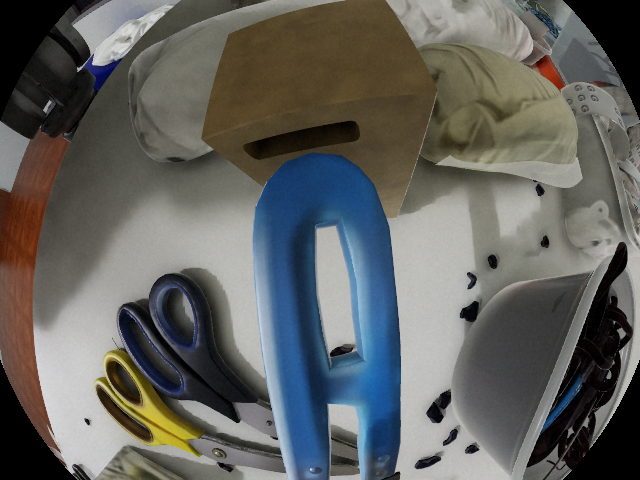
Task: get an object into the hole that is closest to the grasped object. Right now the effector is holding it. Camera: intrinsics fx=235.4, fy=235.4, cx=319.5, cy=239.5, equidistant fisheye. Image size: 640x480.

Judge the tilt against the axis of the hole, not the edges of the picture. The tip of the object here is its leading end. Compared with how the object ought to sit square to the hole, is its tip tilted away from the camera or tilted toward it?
Toward it

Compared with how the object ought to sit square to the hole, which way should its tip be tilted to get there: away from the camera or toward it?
Away from the camera

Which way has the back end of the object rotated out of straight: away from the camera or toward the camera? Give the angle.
Away from the camera, 3°

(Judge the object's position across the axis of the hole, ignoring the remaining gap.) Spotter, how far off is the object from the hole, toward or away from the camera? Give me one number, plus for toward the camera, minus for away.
+6 mm

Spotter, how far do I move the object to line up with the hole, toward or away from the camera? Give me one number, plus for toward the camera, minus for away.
-6 mm

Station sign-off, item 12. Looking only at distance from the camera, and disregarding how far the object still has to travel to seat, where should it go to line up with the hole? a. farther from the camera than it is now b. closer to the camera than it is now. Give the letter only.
a

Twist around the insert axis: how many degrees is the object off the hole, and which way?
17°, clockwise

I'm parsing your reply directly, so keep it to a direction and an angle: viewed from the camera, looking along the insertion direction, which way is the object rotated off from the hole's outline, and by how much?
clockwise 17°

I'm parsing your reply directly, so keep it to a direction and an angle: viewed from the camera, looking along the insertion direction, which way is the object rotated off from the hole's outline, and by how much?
clockwise 17°

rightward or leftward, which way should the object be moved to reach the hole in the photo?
leftward
